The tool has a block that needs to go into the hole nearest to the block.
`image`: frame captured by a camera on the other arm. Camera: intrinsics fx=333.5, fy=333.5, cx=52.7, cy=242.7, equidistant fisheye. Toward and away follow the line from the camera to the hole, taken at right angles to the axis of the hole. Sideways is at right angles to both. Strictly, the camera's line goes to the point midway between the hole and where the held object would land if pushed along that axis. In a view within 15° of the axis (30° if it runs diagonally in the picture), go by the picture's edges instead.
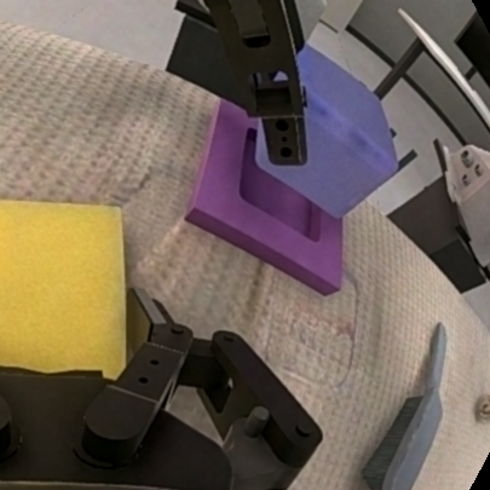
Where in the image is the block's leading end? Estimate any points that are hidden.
(300, 155)

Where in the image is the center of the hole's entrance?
(284, 180)

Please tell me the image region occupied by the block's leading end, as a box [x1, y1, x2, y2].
[252, 99, 338, 222]

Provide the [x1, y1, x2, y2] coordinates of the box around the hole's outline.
[236, 123, 320, 246]

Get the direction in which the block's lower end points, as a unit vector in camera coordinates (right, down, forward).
[-0.04, 0.39, 0.92]

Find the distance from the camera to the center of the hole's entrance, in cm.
25.1 cm

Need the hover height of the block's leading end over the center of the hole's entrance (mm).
26.0

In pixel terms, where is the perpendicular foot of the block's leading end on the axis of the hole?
(306, 159)

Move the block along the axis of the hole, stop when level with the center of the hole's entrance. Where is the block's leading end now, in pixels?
(279, 177)

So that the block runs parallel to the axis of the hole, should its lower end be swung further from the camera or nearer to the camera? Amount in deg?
1° further

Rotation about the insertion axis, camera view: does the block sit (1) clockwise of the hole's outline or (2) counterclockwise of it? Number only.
1

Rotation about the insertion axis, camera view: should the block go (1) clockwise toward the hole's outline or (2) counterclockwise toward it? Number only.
2

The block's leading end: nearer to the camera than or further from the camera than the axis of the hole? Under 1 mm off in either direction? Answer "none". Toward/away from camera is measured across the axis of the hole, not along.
nearer

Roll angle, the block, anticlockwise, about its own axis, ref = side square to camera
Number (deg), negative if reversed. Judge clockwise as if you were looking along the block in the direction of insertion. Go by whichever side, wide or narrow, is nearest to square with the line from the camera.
+26
